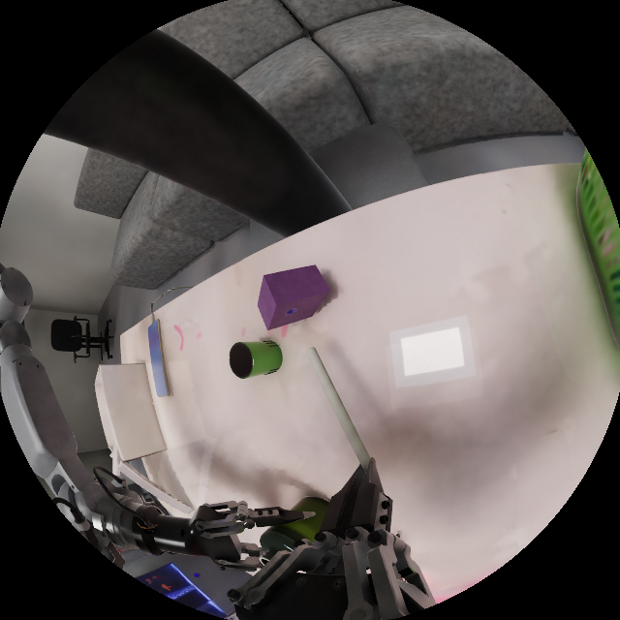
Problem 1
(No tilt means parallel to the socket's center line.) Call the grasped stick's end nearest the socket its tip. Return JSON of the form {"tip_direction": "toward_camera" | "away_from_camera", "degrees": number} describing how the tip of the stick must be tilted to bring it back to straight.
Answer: {"tip_direction": "toward_camera", "degrees": 11}
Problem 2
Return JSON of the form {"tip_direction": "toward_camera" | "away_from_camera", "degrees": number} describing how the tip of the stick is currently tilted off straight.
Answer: {"tip_direction": "away_from_camera", "degrees": 11}
